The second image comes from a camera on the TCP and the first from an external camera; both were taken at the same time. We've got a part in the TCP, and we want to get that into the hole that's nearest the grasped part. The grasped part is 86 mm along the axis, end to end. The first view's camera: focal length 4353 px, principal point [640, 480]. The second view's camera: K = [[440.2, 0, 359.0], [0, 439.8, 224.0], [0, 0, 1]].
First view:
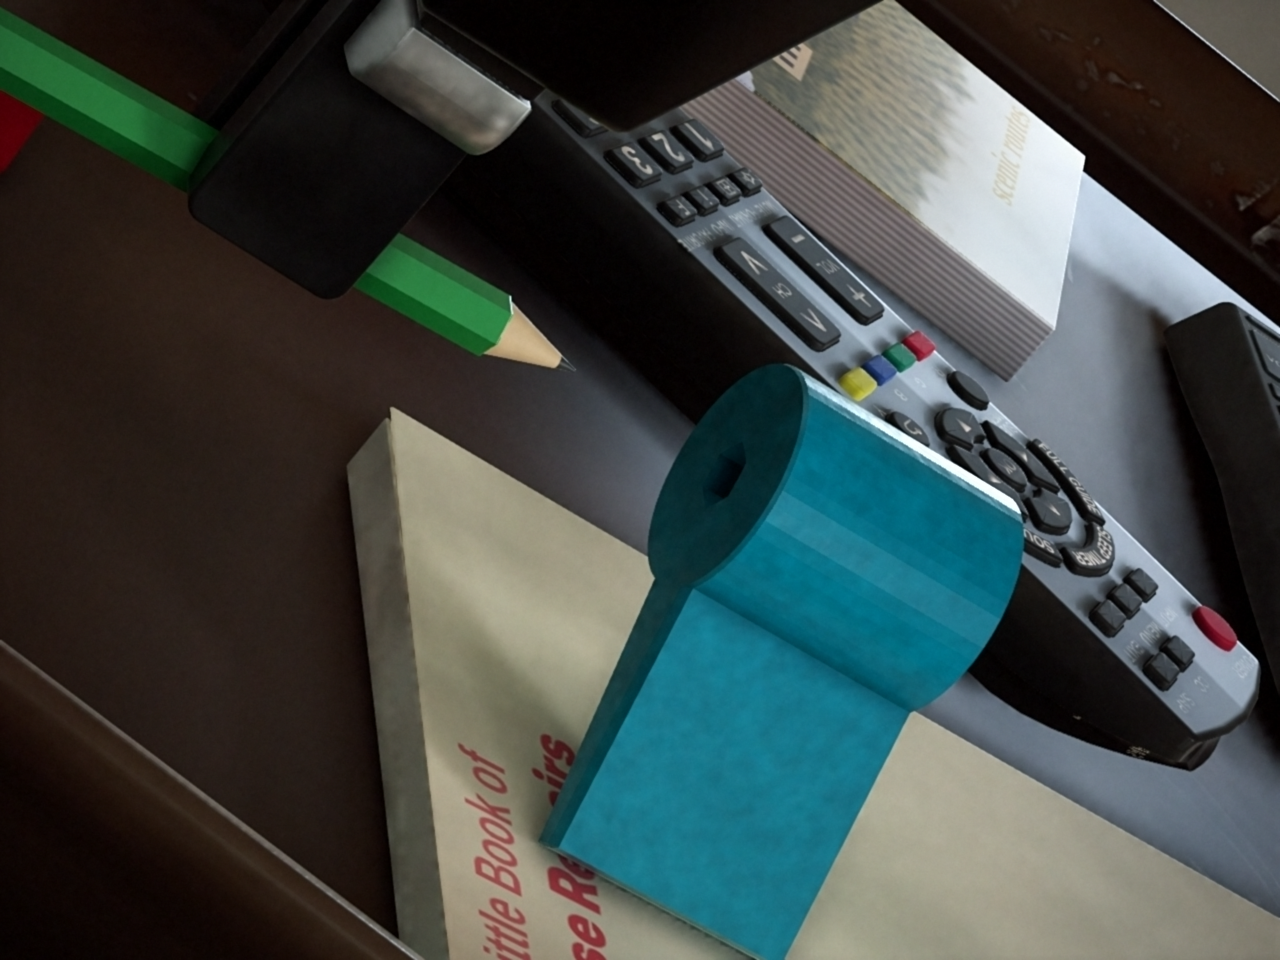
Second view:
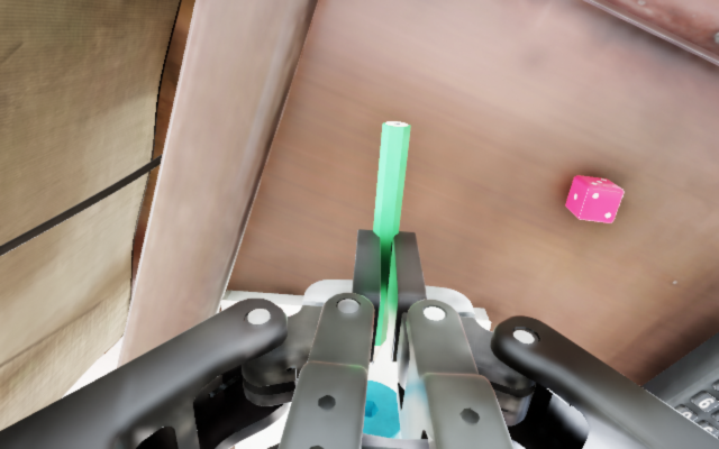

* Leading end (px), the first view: [574, 371]
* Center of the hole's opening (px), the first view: [724, 474]
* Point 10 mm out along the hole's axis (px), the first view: [656, 435]
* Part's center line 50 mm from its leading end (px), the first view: [209, 165]
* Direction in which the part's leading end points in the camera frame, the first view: [0.80, 0.45, 0.39]
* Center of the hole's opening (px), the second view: [367, 408]
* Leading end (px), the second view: [372, 364]
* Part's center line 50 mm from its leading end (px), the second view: [385, 239]
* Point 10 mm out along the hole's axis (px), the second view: [369, 389]
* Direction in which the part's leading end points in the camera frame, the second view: [-0.07, 0.91, 0.40]
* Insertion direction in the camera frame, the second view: [-0.07, 0.91, 0.42]
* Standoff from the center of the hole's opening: 23.2 mm
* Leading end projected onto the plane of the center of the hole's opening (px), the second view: [367, 412]
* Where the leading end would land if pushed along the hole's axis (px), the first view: [732, 464]
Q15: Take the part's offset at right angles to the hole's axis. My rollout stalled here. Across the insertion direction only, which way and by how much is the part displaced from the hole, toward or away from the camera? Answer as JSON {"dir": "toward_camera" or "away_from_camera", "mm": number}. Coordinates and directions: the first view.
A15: {"dir": "toward_camera", "mm": 0.6}
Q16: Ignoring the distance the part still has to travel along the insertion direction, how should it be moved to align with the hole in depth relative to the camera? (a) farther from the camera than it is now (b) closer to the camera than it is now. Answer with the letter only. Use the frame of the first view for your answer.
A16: a
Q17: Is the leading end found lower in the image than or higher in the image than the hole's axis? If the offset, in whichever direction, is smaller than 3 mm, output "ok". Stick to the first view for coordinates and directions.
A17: ok
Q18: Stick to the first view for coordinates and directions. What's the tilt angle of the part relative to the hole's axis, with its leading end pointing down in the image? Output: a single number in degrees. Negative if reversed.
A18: -1.1
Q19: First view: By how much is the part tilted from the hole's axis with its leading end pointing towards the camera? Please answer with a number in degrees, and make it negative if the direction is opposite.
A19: 0.1
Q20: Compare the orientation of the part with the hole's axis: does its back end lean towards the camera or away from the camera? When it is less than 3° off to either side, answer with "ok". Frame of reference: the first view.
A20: ok
